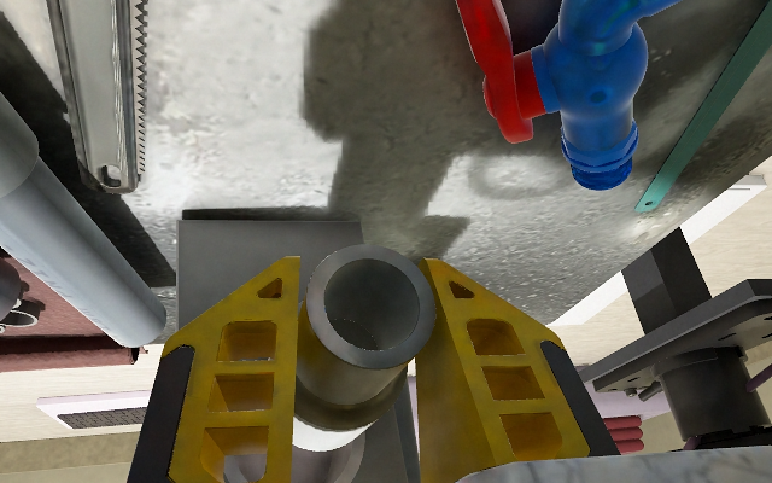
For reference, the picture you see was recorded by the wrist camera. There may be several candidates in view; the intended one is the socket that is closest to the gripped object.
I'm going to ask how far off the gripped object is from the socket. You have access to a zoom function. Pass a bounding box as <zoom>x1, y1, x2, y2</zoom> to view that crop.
<zoom>200, 173, 510, 483</zoom>
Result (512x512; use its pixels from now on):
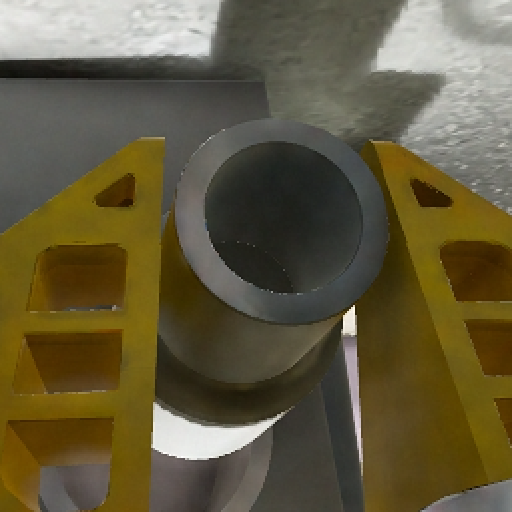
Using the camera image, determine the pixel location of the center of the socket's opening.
[156, 430]
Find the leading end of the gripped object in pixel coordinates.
[199, 359]
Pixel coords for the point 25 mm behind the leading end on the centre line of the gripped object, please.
[217, 329]
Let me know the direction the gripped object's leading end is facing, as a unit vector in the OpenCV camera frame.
[-0.24, 0.48, 0.84]
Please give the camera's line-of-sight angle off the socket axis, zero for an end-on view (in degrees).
14°
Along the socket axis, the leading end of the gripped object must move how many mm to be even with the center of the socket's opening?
Unclear from nearly end-on: probably 0 to 11 mm. A look from the side would help.
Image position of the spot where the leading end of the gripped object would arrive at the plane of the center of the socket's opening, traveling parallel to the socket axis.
[197, 362]
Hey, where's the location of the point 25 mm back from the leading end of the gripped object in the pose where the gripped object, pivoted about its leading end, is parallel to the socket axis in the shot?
[224, 326]
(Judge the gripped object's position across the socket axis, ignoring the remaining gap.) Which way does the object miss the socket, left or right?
right
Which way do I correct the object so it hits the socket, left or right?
left
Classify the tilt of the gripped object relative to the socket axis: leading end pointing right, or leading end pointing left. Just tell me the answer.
Right
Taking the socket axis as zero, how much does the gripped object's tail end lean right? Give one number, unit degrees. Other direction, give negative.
-3
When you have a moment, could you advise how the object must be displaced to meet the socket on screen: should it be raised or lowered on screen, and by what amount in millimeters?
Lowered, 15 mm
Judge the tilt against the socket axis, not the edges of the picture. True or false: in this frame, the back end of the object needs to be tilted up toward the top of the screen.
True
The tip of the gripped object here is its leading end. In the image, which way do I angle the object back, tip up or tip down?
Tip down
